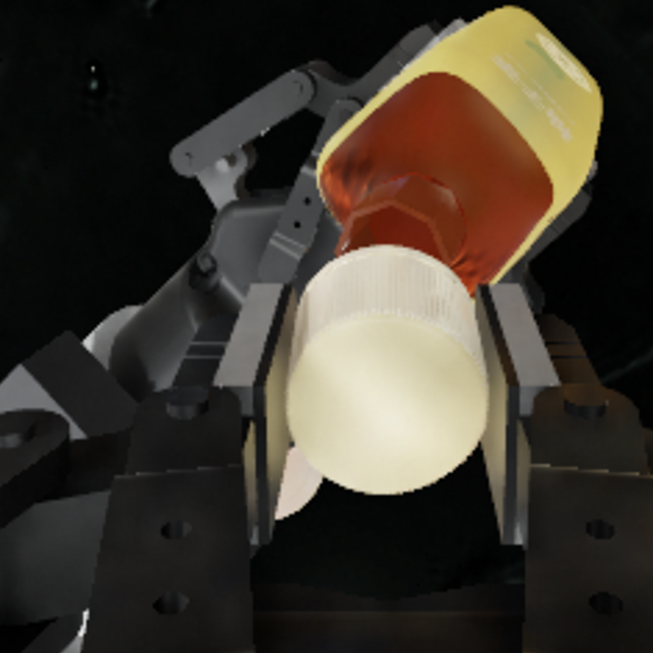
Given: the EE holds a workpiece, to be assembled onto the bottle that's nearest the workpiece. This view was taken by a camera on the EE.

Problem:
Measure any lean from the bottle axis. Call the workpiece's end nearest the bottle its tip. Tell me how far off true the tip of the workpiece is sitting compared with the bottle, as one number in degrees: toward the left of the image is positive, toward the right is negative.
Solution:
14.0°
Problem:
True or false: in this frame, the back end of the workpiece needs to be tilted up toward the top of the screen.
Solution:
True
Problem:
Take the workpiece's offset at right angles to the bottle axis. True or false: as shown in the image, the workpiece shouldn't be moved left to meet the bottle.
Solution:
False
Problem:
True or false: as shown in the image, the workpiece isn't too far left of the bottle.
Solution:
True
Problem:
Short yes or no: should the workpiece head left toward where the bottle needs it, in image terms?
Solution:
Yes
